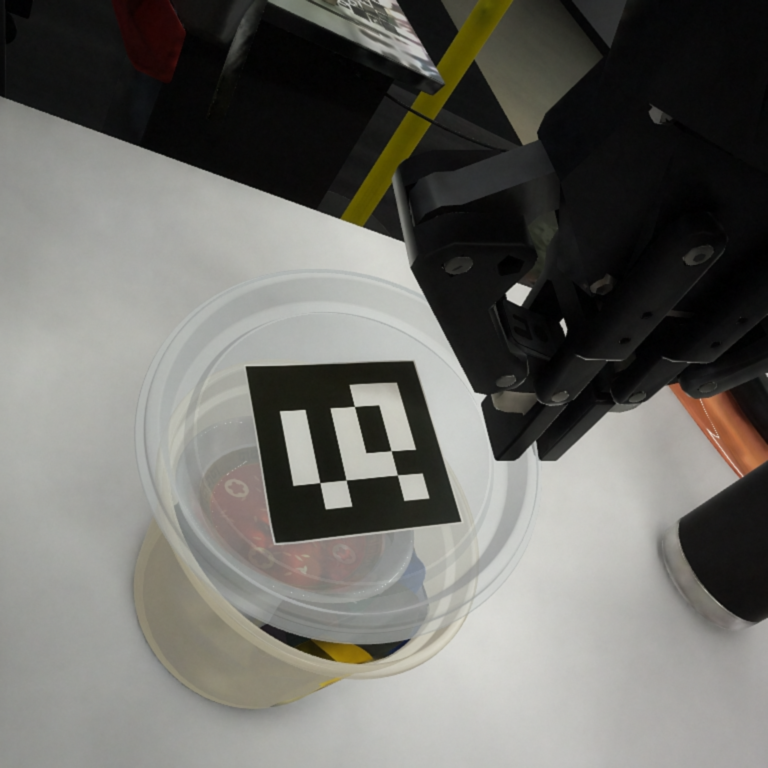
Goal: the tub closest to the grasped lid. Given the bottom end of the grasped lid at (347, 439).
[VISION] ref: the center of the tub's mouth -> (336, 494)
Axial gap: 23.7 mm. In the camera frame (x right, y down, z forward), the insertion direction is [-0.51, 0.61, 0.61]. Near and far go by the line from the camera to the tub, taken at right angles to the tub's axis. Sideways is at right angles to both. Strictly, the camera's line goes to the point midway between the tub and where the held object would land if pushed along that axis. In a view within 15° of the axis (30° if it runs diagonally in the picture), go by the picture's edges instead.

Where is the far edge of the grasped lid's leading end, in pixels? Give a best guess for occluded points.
(432, 339)

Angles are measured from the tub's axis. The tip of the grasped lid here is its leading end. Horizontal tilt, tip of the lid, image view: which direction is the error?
Right

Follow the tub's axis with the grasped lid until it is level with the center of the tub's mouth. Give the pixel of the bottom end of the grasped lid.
(311, 481)

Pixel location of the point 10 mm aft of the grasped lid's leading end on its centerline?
(355, 424)

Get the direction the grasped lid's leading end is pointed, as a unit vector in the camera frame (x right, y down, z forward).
[-0.28, 0.52, 0.81]

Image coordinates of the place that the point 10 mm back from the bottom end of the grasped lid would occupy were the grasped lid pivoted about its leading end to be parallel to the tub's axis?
(363, 420)

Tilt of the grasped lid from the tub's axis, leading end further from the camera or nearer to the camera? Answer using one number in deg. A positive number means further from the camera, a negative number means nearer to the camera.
17

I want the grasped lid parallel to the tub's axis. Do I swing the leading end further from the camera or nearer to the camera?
Nearer
